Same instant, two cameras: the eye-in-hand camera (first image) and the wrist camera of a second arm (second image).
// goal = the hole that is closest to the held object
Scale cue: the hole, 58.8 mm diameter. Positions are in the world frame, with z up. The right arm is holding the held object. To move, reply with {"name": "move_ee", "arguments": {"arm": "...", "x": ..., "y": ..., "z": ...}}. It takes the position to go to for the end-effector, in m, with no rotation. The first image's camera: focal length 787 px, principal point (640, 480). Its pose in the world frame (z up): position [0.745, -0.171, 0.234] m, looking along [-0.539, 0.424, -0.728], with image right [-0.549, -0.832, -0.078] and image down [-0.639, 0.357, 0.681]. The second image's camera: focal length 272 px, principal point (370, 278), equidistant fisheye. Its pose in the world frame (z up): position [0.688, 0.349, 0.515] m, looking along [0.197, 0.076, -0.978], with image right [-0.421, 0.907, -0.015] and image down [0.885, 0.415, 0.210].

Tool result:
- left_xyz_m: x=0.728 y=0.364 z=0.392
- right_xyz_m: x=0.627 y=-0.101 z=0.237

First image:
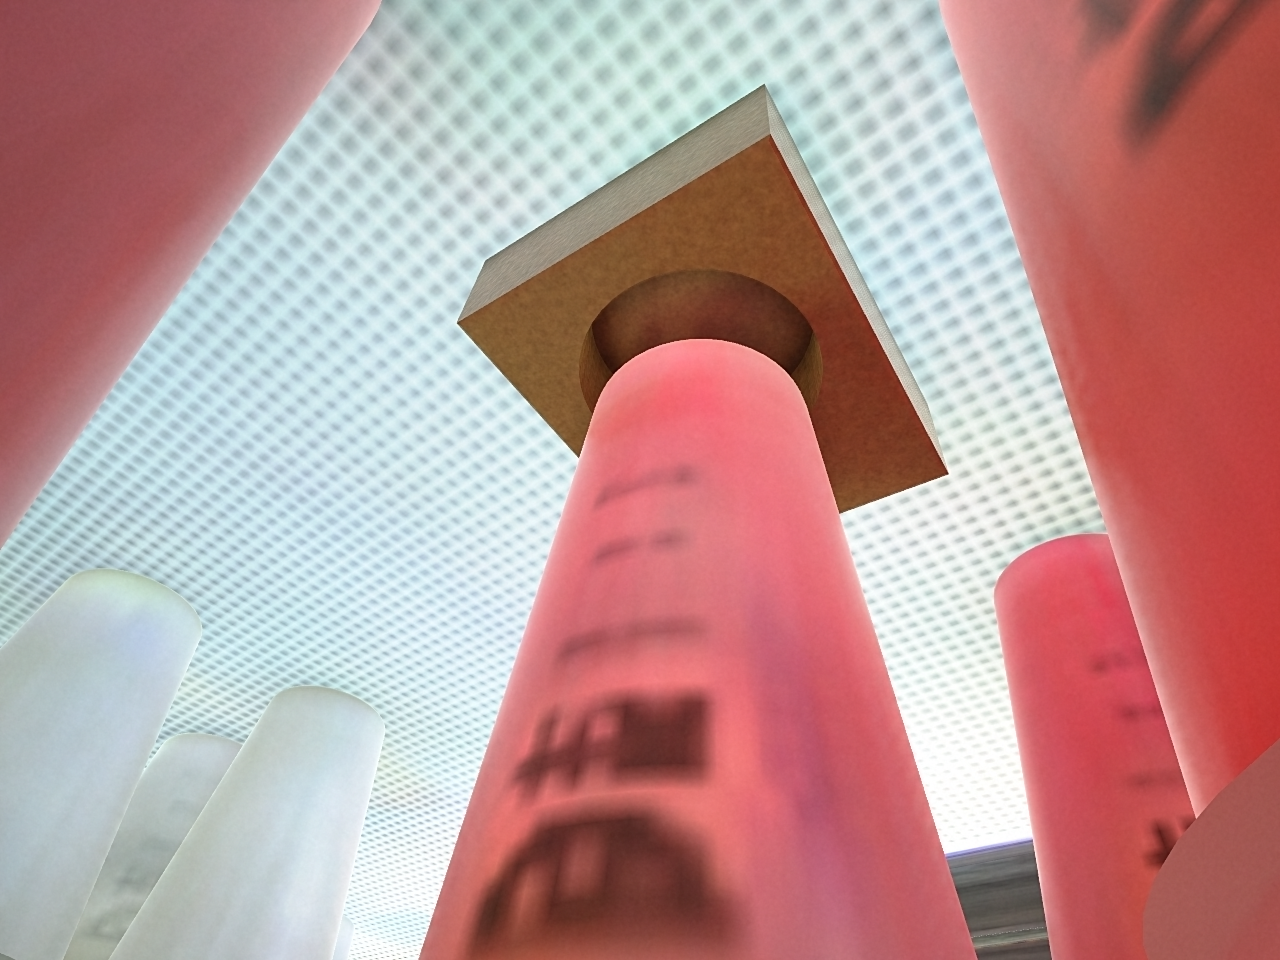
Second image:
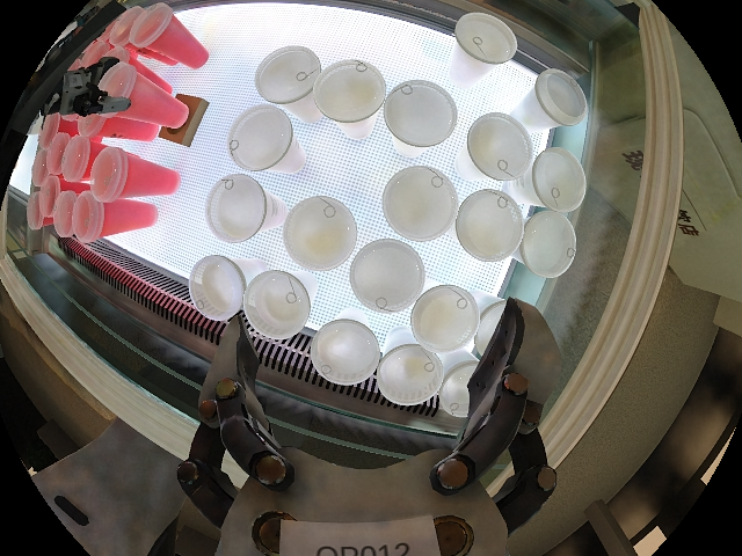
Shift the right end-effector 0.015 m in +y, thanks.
{"name": "move_ee", "arguments": {"arm": "right", "x": 0.627, "y": -0.086, "z": 0.237}}
